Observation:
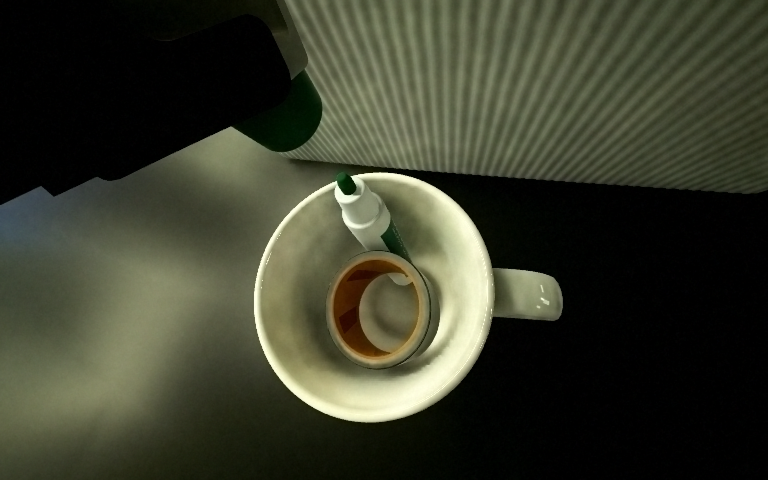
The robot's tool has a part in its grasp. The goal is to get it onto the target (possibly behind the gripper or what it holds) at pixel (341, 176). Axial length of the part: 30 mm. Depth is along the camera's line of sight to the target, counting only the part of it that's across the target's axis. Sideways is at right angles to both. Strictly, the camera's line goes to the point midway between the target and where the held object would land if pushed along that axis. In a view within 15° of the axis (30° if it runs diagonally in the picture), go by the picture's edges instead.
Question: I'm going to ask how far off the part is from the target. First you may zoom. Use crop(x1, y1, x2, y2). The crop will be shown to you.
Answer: crop(200, 30, 370, 200)
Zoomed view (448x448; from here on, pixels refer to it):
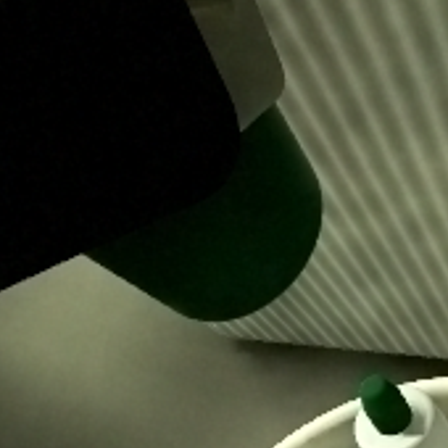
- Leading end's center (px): [235, 231]
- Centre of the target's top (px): [372, 386]
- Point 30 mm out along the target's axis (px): [227, 186]
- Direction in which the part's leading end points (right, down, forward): [0.25, 0.16, 0.96]
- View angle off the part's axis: 48 degrees
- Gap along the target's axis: 25.2 mm
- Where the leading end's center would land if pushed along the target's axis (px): [354, 385]
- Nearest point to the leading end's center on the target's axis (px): [259, 231]
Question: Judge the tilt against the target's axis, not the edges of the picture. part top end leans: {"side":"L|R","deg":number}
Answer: {"side":"L","deg":5}
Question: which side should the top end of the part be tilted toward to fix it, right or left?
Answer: right
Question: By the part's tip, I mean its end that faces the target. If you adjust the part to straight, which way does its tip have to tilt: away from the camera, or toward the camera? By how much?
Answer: Toward the camera, 5 degrees
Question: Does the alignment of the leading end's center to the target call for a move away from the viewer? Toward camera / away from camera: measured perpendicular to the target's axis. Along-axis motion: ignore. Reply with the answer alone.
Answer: No
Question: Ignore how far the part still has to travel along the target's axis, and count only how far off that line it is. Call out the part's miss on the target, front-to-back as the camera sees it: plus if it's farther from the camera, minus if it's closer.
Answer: +1.7 mm
